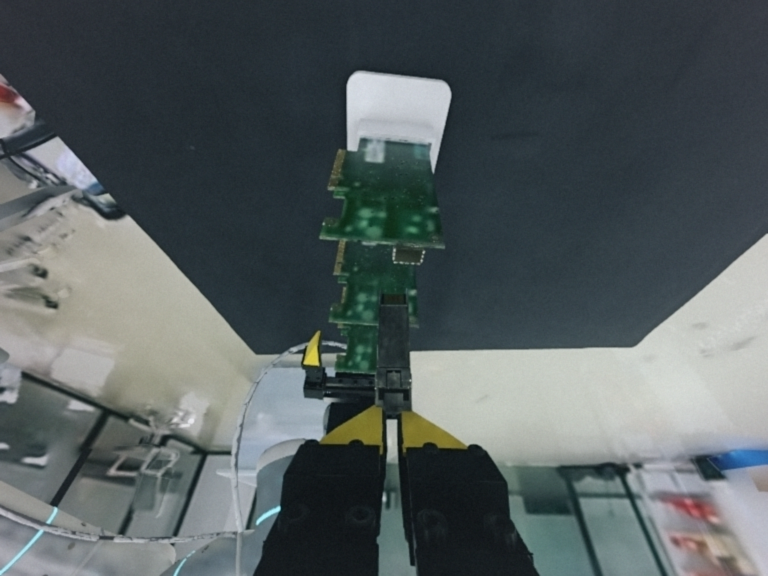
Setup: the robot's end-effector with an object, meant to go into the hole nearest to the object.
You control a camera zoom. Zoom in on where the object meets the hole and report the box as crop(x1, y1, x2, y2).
crop(260, 190, 450, 380)
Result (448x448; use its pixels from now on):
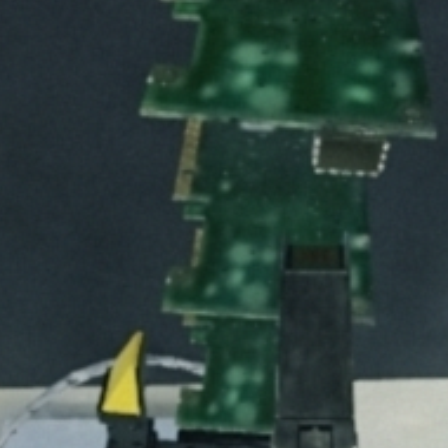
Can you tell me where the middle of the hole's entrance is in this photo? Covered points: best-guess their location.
[349, 155]
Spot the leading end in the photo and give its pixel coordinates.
[315, 241]
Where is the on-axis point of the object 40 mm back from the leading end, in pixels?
[315, 429]
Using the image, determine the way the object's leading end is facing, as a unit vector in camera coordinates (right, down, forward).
[0.02, -0.79, 0.61]
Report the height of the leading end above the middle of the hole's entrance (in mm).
20 mm
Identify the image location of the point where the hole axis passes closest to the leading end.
[352, 224]
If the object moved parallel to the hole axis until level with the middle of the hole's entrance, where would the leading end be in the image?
[316, 173]
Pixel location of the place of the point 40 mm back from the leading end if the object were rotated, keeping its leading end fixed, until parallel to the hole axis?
[314, 424]
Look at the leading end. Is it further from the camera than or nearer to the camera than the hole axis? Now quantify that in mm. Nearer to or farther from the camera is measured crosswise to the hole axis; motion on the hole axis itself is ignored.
further, 5 mm
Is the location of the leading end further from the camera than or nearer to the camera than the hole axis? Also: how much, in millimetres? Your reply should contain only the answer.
further, 5 mm
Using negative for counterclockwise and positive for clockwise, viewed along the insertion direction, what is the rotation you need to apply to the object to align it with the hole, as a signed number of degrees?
+7°
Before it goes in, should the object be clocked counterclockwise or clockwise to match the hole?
clockwise
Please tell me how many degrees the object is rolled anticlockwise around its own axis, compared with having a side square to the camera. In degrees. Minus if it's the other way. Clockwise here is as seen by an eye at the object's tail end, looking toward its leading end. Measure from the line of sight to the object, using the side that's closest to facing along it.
+1
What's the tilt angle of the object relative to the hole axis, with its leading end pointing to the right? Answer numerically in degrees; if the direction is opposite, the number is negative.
0
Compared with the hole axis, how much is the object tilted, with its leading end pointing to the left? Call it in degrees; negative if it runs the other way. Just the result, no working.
0
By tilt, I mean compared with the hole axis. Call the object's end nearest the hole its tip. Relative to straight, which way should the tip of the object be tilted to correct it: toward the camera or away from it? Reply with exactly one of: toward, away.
away
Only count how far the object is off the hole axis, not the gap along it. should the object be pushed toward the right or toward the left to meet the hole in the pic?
toward the right
